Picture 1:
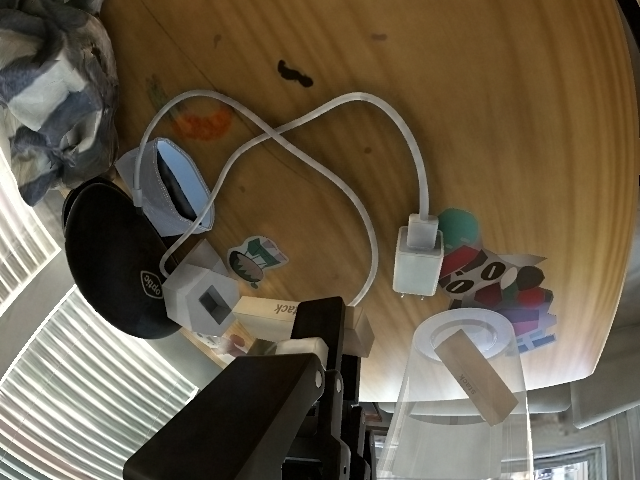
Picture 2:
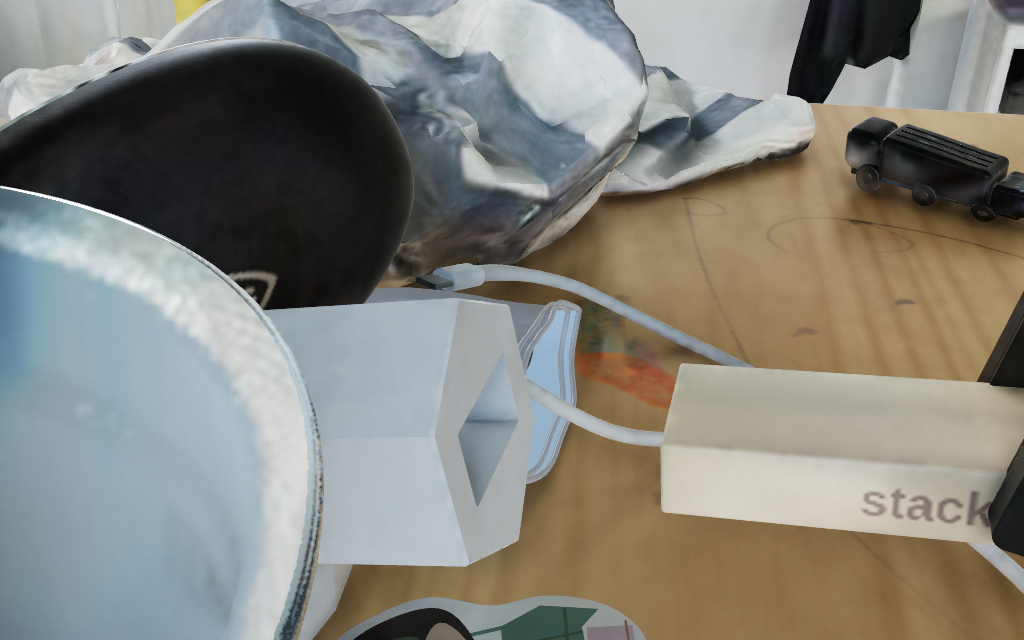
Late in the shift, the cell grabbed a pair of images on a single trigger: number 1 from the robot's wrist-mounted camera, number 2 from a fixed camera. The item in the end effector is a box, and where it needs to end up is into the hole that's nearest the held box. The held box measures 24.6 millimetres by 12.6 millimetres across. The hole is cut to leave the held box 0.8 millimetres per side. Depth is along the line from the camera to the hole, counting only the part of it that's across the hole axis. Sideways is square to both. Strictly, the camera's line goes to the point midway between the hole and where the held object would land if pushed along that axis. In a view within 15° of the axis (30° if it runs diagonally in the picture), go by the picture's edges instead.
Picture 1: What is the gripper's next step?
Swing the box's rear end 7.2° toward the bottom of the picture and 2.4° toward the viewer, pivoting on its leading end. Move the box 2.0 mm toward the viewer. Then push it straight in.
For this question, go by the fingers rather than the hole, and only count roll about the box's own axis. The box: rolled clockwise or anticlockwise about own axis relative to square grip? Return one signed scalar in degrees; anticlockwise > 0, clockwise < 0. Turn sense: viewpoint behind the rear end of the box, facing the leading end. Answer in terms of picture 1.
-0.9
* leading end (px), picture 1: (247, 316)
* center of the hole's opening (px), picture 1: (215, 305)
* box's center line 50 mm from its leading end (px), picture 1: (318, 328)
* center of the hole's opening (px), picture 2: (490, 426)
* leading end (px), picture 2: (670, 434)
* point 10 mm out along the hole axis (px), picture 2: (547, 425)
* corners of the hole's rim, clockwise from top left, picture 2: (503, 351), (519, 419), (477, 508), (457, 434)
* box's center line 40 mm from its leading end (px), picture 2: (938, 456)
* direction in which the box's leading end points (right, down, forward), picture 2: [-0.97, -0.05, 0.25]
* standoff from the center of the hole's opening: 30.8 mm
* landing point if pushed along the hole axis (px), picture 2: (489, 437)
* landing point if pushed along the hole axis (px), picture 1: (218, 305)
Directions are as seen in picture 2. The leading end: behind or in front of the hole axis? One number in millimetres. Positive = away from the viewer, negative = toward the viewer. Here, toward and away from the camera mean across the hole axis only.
-0.8
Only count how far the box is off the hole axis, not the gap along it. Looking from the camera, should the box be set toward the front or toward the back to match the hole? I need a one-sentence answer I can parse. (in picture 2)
It should be set toward the back.
